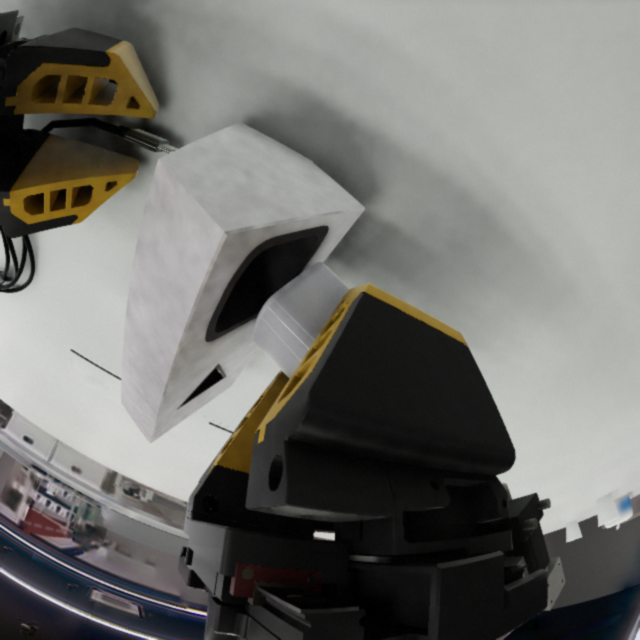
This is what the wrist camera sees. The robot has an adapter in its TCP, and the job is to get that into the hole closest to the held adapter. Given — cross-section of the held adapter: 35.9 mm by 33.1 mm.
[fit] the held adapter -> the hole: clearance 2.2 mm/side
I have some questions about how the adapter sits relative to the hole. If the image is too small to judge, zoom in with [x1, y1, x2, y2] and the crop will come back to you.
[140, 180, 320, 360]
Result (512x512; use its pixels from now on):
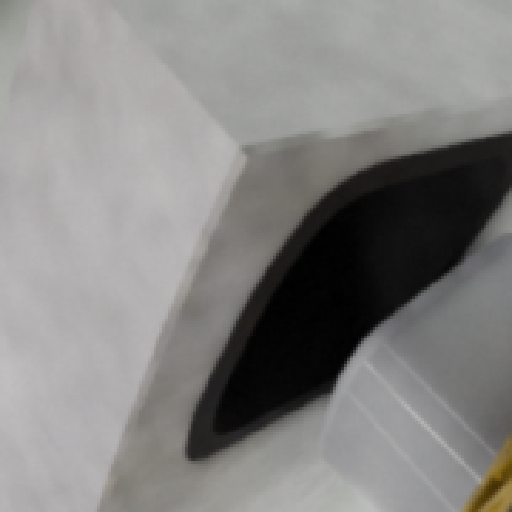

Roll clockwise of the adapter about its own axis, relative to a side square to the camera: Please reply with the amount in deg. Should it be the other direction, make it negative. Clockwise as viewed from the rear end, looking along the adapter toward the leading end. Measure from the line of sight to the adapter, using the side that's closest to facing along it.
29

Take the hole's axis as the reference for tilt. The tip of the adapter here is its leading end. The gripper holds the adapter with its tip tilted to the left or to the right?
The tip is tilted to the left.

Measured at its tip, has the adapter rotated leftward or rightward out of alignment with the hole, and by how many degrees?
Leftward, 2°

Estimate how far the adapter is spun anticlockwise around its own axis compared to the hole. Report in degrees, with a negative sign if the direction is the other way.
20

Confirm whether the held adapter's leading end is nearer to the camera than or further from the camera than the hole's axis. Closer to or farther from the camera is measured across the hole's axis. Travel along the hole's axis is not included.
Further

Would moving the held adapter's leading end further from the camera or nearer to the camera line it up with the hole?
Nearer

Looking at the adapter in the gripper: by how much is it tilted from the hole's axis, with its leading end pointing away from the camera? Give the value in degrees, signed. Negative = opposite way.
-2

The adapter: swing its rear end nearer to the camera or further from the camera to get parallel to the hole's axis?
Nearer

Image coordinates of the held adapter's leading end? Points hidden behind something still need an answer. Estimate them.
(407, 342)

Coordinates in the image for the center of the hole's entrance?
(360, 296)

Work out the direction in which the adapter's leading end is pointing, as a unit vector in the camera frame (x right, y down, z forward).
[-0.70, -0.71, 0.08]

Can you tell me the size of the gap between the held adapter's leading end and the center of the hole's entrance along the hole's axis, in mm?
4.0 mm

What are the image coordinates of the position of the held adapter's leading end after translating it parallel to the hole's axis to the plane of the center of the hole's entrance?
(388, 321)
